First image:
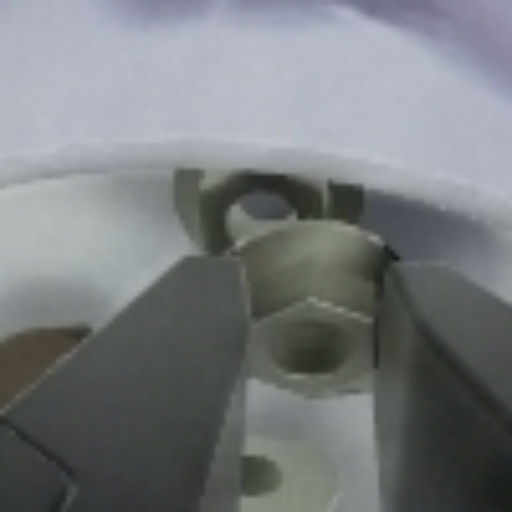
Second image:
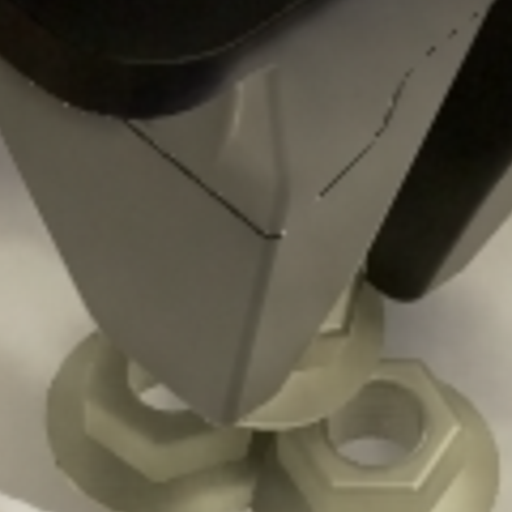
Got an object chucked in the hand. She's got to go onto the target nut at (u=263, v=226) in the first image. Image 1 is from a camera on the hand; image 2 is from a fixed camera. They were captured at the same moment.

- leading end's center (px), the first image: [307, 293]
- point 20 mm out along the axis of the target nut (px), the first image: [235, 388]
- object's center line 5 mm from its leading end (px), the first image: [310, 345]
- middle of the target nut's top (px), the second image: [174, 367]
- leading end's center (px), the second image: [256, 316]
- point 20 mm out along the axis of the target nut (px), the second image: [179, 160]
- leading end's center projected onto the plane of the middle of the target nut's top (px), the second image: [255, 359]
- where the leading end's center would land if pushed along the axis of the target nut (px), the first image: [311, 262]
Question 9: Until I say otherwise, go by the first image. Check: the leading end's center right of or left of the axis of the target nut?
right
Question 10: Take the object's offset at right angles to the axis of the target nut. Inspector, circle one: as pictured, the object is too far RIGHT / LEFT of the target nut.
Right
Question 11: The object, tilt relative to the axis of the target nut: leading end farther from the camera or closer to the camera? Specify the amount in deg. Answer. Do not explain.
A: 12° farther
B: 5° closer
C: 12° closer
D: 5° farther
C
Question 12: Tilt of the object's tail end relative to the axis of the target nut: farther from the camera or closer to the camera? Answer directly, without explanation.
farther
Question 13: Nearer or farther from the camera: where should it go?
nearer
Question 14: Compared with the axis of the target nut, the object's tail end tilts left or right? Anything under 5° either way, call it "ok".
right
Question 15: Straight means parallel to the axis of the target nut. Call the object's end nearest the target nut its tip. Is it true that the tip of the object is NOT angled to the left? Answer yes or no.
no
